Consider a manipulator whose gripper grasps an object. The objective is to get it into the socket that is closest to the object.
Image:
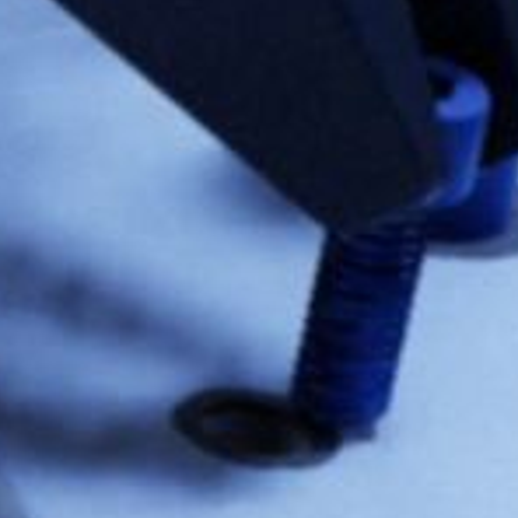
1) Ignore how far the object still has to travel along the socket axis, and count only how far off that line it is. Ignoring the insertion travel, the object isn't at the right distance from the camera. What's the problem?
It's too far from the camera.
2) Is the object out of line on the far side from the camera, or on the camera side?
On the far side from the camera, 4.8 mm.
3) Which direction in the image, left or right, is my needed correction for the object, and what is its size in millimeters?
Left, 5.8 mm
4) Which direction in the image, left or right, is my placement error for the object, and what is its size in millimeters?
Right, 5.8 mm
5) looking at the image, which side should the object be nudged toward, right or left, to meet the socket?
left
